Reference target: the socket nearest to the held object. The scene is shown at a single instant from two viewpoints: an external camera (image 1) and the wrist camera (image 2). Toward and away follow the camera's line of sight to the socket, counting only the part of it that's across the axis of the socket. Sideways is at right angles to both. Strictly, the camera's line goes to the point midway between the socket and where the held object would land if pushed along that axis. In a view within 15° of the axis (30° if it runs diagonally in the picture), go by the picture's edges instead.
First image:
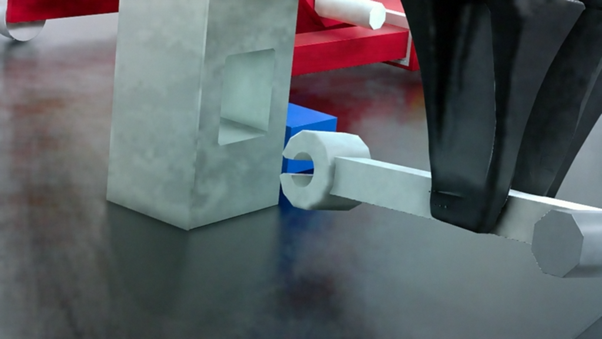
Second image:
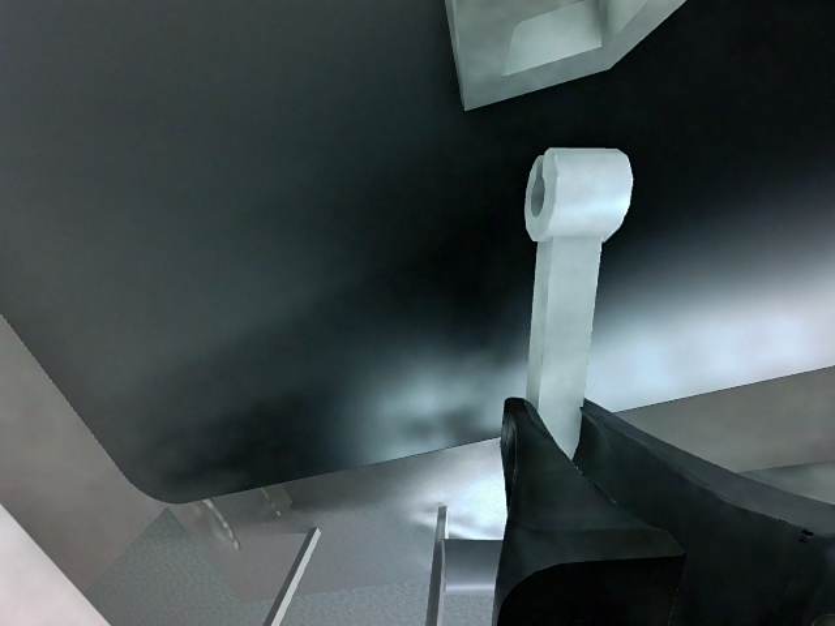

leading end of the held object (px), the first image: (302, 165)
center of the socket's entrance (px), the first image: (247, 96)
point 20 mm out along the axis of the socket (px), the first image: (293, 110)
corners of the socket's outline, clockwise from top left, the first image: (225, 55), (275, 47), (267, 134), (217, 146)
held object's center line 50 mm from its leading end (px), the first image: (405, 189)
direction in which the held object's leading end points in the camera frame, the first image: [-0.63, -0.15, 0.76]
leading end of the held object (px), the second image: (576, 152)
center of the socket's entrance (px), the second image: (568, 35)
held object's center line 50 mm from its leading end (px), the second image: (560, 325)
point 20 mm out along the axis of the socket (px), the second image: (577, 137)
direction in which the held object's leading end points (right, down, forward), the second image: [0.01, -0.98, -0.20]
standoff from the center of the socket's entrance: 22.5 mm
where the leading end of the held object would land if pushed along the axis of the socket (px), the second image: (569, 60)
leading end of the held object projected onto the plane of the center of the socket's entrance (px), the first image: (251, 148)
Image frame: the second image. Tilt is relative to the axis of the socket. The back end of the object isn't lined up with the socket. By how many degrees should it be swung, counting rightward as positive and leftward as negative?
+9.7°
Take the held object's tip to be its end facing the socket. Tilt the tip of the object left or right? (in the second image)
Left
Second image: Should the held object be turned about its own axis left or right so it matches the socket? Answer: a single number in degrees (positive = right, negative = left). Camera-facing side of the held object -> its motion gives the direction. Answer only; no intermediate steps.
-9.0
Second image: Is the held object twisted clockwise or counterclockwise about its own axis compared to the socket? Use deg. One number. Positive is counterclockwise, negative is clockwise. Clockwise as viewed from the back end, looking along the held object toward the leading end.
-9.0
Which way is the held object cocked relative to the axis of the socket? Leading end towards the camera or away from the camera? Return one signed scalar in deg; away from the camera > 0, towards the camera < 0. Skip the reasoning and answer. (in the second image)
11.1
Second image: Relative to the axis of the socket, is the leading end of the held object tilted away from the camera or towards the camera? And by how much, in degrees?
away, 11.1°
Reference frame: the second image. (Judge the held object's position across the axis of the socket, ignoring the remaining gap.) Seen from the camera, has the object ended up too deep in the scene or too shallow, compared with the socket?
Too deep
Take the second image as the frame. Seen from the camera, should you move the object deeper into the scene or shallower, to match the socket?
Shallower
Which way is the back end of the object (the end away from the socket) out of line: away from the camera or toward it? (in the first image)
Toward it
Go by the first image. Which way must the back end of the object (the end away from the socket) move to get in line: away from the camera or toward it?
Away from the camera
